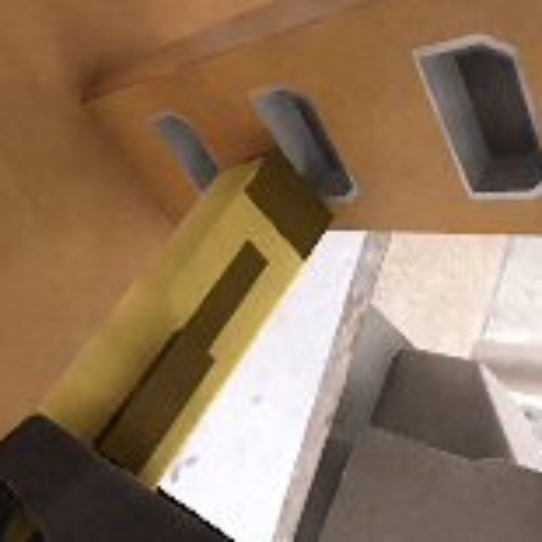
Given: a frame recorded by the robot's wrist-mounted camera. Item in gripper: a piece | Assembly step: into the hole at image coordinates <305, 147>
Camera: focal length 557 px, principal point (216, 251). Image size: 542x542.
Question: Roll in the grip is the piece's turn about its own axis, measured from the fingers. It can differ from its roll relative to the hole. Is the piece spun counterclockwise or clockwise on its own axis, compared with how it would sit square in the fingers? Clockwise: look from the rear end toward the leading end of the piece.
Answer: counterclockwise
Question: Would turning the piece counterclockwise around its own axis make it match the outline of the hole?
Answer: no
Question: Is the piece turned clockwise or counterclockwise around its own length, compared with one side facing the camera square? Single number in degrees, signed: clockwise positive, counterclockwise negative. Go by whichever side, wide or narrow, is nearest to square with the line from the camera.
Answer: +24
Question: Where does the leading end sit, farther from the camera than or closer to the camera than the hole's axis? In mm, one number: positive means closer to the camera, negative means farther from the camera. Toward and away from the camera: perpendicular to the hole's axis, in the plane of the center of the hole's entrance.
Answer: -13.9
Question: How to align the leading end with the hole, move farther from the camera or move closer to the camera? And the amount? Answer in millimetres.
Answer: 13.9 mm closer
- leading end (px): (289, 187)
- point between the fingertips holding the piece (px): (71, 476)
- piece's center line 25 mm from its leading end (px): (233, 264)
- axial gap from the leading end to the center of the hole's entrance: 1.2 mm
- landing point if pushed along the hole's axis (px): (292, 184)
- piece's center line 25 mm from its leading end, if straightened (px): (232, 263)
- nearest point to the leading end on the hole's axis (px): (303, 150)
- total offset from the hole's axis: 14.2 mm
